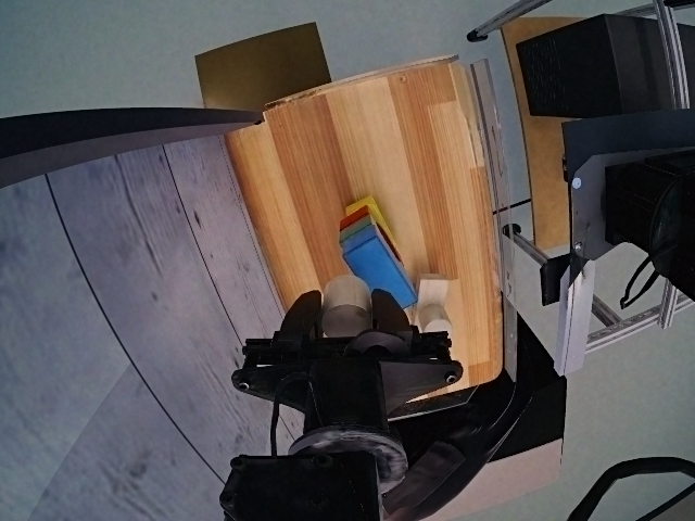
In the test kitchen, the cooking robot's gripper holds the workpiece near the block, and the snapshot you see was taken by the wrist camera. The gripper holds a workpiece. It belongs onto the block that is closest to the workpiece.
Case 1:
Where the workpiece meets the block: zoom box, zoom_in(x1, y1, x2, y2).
zoom_in(220, 170, 470, 420)
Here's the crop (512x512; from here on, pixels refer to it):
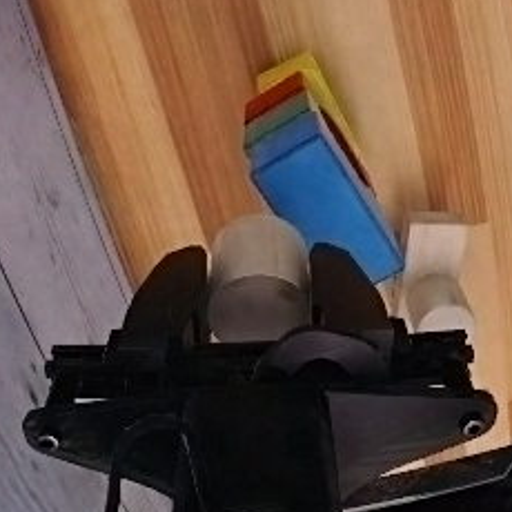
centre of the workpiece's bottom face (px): [259, 253]
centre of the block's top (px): [330, 225]
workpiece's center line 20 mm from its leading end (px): [259, 293]
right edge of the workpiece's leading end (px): [306, 249]
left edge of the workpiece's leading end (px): [212, 257]
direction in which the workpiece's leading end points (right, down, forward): [0.00, -0.48, 0.88]
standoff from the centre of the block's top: 28.4 mm
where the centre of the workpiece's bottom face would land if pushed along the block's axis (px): [259, 213]
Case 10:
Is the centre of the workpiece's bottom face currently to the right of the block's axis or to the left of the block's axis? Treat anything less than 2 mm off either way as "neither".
left
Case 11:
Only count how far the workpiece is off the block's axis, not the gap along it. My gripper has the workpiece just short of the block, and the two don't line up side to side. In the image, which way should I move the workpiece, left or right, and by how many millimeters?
Right, 23.6 mm
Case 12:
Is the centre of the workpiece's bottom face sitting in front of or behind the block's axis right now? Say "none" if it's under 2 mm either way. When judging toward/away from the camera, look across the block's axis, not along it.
in front
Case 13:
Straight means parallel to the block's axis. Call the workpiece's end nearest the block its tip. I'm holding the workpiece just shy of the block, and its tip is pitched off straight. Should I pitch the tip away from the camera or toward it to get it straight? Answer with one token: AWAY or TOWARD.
AWAY
